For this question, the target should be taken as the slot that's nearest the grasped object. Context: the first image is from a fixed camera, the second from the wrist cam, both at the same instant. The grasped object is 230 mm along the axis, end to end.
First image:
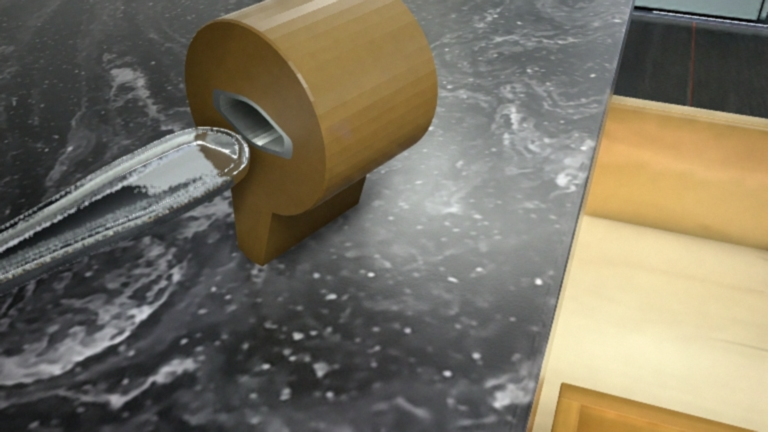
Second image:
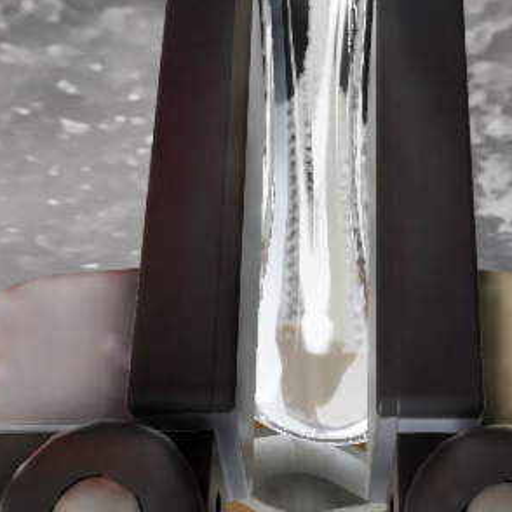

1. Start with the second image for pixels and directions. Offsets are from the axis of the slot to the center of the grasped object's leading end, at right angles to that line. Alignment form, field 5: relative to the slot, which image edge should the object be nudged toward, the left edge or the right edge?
Left edge
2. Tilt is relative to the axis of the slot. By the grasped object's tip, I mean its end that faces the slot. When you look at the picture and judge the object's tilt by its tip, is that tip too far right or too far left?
The tip is too far left.
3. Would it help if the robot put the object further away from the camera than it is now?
No
